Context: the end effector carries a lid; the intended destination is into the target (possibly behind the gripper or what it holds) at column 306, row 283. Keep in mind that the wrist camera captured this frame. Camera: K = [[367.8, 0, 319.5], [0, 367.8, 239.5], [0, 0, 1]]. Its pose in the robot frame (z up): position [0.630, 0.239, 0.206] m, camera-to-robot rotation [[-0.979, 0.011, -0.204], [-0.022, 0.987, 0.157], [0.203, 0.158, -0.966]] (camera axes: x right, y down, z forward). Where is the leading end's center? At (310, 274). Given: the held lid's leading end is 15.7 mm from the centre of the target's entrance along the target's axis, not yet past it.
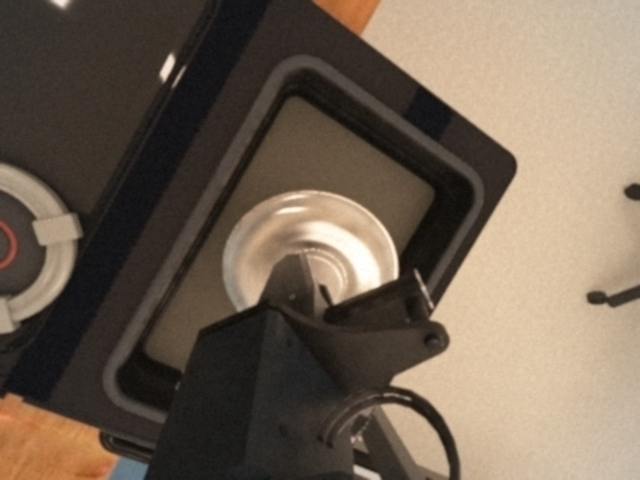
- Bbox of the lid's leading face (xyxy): [223, 190, 397, 344]
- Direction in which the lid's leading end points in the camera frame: [0.02, -0.40, 0.91]
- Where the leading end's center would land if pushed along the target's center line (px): (305, 267)
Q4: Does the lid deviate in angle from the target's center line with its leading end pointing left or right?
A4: Right
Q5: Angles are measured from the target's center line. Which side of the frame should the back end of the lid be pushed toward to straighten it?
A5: Right
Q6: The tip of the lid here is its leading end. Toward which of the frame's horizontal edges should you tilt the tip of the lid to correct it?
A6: Toward the bottom edge
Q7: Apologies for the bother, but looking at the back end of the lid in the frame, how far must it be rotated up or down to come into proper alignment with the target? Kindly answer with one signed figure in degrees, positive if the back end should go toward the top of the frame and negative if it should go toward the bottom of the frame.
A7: +14°
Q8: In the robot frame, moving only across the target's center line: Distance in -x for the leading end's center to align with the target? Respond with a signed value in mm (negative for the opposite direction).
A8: 1
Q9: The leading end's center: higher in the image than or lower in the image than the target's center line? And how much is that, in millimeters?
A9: 10 mm higher
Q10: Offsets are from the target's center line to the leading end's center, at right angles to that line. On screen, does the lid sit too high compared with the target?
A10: Yes
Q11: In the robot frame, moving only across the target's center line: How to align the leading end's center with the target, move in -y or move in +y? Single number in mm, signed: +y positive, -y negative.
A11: 10
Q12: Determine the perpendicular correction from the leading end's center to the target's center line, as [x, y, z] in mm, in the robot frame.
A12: [-0.8, 9.5, 0.0]
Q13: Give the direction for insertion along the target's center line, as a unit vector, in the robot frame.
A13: [0.00, 0.00, -1.00]
